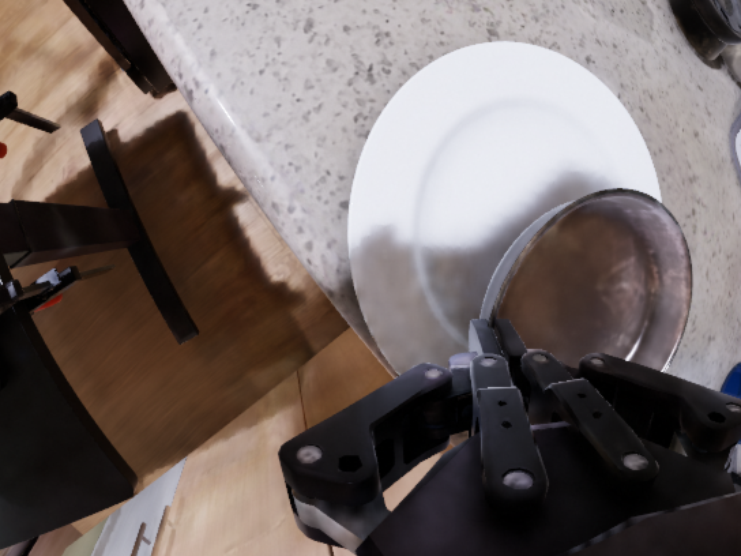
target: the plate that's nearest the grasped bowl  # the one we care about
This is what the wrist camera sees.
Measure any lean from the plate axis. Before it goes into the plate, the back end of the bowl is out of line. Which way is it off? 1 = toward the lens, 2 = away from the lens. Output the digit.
1
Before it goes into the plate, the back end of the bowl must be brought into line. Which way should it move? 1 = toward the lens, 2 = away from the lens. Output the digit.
2
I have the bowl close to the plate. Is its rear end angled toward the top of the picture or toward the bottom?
Bottom
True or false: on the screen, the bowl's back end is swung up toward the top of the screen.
False
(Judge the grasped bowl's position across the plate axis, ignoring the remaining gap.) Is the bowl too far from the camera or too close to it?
Too far from the camera, by 11.0 mm.
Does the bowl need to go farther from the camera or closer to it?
Closer to the camera, by 11.0 mm.
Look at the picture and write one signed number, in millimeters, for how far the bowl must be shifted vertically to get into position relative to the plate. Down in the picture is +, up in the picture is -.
-39.2 mm
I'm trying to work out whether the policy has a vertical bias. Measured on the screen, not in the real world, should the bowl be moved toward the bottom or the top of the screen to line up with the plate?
Top
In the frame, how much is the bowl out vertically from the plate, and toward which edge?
39.2 mm, toward the bottom edge
